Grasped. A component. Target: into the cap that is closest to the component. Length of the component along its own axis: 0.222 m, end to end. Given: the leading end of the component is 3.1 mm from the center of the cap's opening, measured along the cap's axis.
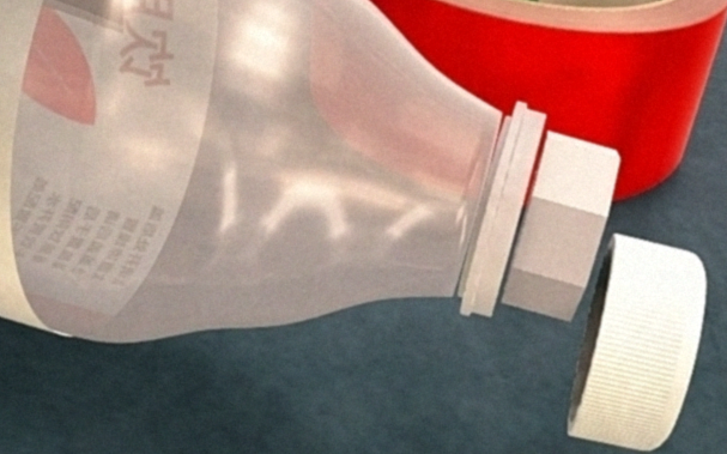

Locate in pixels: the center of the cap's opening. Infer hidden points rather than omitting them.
(590, 334)
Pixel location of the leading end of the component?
(594, 235)
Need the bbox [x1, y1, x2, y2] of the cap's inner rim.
[570, 246, 612, 422]
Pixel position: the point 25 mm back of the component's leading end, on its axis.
(430, 190)
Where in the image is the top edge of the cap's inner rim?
(611, 245)
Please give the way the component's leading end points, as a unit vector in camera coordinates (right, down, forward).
[0.96, 0.26, 0.05]
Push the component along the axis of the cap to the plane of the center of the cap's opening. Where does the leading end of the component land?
(615, 240)
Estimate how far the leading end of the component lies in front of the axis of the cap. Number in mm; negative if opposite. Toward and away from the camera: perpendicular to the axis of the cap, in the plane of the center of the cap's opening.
5.3
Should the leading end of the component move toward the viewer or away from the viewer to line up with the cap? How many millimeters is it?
5.3 mm away
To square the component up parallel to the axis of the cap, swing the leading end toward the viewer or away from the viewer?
toward
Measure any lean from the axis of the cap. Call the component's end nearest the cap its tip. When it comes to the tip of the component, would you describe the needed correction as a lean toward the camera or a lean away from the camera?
Toward
